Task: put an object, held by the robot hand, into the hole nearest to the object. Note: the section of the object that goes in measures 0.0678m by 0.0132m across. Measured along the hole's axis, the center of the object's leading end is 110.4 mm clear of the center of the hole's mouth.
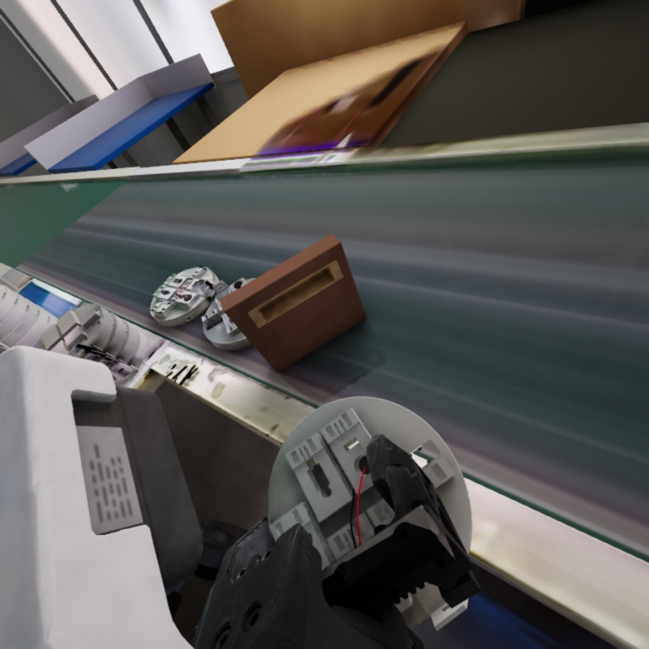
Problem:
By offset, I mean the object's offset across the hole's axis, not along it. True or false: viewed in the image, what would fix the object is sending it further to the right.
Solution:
True
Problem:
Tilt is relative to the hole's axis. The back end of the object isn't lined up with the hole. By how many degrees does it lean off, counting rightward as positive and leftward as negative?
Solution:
+2°
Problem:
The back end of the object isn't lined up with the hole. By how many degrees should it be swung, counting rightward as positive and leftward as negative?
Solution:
-2°
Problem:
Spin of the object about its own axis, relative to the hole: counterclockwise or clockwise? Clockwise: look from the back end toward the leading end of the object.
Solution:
counterclockwise
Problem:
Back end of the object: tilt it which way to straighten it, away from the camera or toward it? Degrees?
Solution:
Toward the camera, 13°
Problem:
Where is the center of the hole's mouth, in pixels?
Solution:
(297, 294)
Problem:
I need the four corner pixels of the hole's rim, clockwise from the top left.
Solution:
(256, 309), (329, 265), (335, 280), (265, 321)
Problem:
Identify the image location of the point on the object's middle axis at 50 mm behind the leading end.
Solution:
(359, 493)
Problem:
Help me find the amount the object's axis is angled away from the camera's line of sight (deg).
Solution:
73°
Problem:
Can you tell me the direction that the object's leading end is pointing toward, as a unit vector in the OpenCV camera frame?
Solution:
[-0.50, -0.71, 0.49]
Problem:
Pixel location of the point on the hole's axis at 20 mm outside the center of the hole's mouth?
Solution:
(305, 307)
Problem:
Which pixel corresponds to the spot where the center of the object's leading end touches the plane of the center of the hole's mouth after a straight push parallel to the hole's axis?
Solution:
(262, 310)
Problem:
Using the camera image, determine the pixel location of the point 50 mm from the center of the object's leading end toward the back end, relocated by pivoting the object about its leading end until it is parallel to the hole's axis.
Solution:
(353, 492)
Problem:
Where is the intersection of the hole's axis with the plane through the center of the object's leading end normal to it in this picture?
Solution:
(360, 388)
